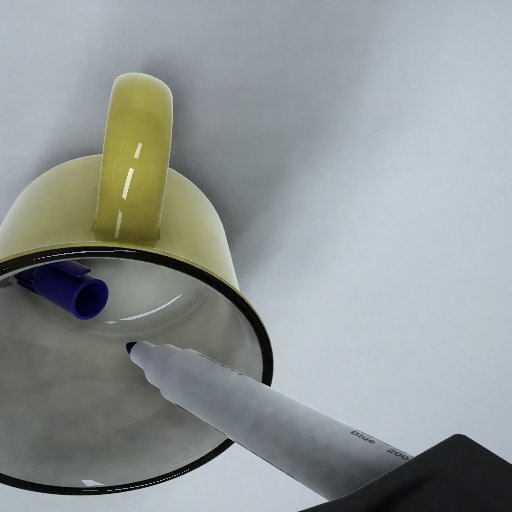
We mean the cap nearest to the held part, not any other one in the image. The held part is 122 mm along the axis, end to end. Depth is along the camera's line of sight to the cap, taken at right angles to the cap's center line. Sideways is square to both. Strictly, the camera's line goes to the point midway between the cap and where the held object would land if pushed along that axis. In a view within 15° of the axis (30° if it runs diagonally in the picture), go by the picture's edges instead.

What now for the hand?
Swing the held part's rear end 13 deg to the far side, pivoting on its leading end. Move the held part 7.2 mm toward the top of the picture. Then guide it straight in.
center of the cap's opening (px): (91, 299)
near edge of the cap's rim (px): (78, 292)
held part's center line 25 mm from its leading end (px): (173, 370)
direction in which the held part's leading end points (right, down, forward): [-0.73, -0.16, 0.66]
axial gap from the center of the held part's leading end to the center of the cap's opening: 25.6 mm
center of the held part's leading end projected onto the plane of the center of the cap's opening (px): (79, 317)
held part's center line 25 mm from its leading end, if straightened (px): (183, 377)
